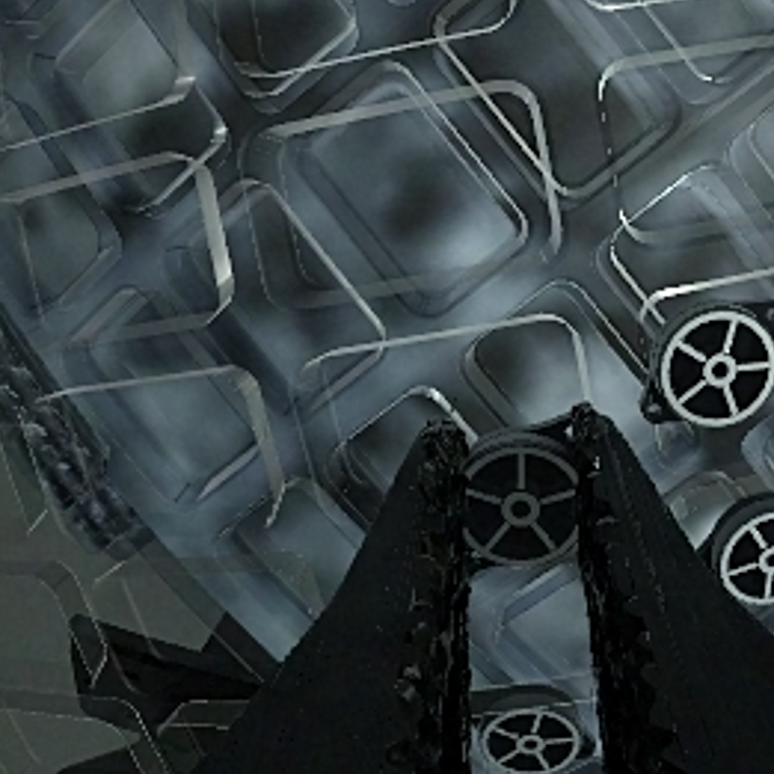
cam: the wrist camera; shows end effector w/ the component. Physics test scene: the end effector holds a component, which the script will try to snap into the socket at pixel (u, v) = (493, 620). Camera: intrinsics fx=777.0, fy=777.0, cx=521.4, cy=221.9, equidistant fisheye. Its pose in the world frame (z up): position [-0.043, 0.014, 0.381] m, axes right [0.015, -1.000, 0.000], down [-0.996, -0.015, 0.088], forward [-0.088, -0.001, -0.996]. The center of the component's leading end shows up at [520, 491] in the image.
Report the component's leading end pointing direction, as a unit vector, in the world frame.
[-0.06, 0.00, -1.00]
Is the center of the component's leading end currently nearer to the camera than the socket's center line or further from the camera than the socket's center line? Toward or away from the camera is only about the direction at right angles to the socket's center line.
nearer
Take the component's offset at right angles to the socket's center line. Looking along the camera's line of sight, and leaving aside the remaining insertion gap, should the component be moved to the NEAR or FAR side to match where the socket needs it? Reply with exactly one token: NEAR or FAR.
FAR
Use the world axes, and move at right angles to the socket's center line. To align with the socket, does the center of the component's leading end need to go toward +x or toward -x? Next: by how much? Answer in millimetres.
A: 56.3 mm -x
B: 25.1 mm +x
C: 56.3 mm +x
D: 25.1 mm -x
D
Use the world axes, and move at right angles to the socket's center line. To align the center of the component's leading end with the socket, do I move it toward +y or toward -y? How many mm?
+y, 3.9 mm
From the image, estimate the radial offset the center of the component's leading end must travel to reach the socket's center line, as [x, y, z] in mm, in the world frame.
[-25.1, 3.9, 0.0]
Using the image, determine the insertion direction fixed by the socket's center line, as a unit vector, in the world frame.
[0.00, 0.00, -1.00]
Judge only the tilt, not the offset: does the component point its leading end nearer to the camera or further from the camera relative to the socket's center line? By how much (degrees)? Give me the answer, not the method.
further, 4 degrees
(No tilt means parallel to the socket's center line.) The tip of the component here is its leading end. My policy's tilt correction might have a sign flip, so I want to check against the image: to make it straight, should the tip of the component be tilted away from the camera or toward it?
The tip should be tilted toward the camera.
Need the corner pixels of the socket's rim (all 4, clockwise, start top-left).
[341, 565], [616, 526], [638, 662], [385, 696]
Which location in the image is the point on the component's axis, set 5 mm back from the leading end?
[520, 504]
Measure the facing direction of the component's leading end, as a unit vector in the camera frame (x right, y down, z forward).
[0.00, -0.02, 1.00]
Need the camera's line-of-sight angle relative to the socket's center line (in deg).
34 degrees
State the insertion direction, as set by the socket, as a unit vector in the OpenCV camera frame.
[0.00, -0.09, 1.00]
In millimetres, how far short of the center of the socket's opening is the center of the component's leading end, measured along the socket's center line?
4.4 mm
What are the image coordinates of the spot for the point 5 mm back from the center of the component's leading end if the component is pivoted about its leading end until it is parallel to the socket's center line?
[520, 506]
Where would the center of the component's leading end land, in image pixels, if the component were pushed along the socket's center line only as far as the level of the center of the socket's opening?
[520, 478]
